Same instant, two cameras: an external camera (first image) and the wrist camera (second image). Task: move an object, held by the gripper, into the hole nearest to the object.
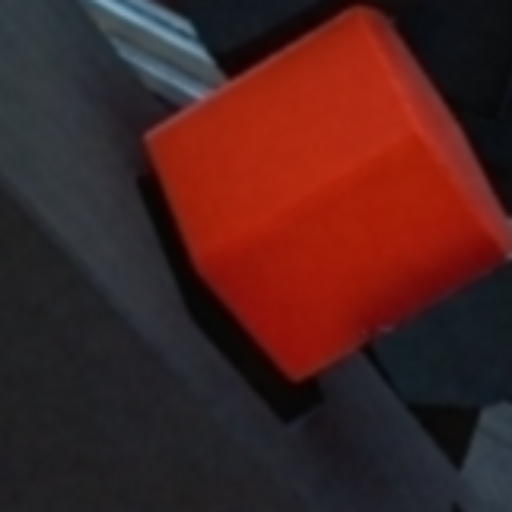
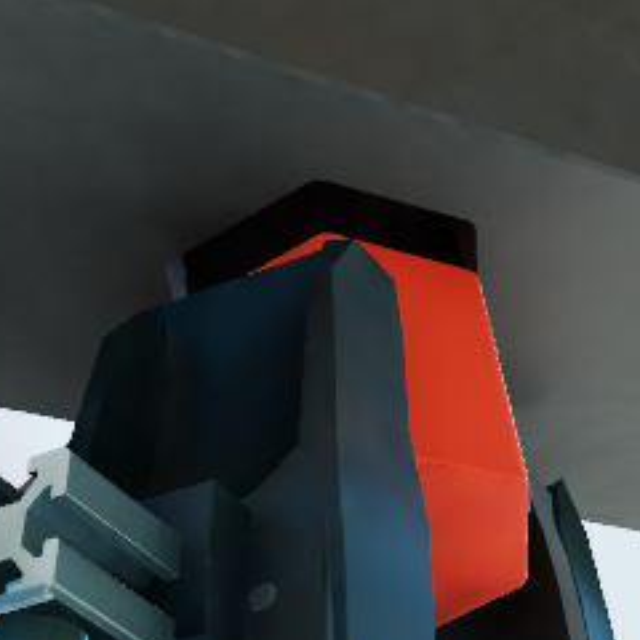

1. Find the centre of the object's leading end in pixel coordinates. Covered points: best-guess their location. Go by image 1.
(237, 250)
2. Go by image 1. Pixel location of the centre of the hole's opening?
(234, 293)
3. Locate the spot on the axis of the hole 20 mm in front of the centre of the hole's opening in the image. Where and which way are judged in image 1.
(389, 199)
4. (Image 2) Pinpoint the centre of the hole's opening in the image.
(330, 305)
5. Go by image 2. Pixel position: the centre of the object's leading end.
(337, 348)
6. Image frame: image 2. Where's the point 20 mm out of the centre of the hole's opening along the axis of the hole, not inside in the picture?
(353, 461)
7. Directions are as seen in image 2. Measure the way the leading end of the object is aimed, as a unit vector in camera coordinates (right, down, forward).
[-0.14, -0.75, 0.65]
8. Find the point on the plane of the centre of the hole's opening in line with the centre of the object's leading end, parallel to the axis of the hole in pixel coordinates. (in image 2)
(335, 332)
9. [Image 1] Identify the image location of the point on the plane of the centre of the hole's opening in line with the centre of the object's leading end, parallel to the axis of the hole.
(220, 261)
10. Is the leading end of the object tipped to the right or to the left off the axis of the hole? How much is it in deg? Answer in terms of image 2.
0.4 degrees left
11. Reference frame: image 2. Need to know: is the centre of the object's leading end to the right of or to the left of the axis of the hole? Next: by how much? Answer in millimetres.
0.1 mm right
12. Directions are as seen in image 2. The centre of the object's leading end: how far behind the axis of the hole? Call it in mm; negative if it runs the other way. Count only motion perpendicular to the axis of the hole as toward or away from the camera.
4.4
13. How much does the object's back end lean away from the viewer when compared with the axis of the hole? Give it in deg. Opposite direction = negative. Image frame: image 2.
-0.8
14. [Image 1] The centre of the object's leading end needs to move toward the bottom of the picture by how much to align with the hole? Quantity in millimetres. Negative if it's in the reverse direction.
3.8
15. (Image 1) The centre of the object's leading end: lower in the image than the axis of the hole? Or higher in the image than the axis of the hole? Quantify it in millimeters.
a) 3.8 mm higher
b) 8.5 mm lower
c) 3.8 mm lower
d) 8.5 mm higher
a
